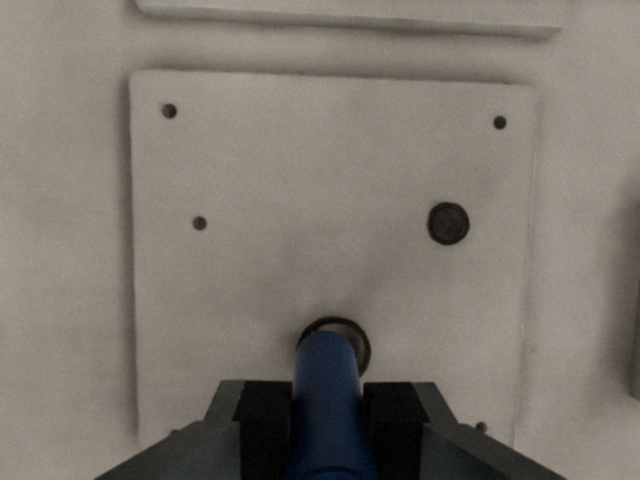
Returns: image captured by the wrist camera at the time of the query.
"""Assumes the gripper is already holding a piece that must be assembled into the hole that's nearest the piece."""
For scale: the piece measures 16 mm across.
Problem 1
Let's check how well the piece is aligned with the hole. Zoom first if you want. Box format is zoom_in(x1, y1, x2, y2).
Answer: zoom_in(200, 210, 470, 480)
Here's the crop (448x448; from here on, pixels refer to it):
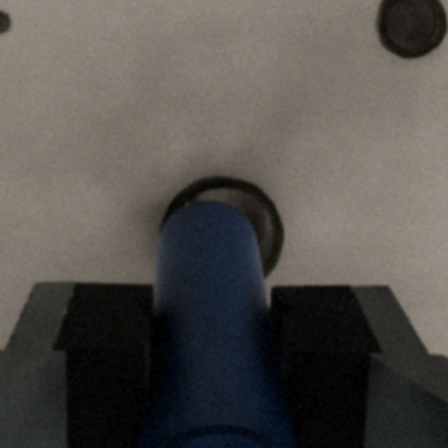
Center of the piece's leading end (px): [207, 244]
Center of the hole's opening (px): [222, 238]
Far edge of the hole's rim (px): [235, 286]
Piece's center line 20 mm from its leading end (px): [211, 317]
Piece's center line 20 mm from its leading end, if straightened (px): [221, 301]
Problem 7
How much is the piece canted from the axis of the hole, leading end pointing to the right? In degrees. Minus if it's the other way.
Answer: +5
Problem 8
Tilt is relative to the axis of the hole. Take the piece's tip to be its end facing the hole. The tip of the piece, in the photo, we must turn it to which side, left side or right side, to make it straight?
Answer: left
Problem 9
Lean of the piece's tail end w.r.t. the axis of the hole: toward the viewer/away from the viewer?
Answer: Away
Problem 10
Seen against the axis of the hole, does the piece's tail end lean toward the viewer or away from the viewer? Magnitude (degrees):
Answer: 6° away
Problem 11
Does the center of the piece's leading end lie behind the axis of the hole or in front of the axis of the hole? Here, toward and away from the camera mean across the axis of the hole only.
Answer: In front
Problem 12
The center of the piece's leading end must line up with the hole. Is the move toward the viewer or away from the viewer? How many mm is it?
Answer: 2 mm away
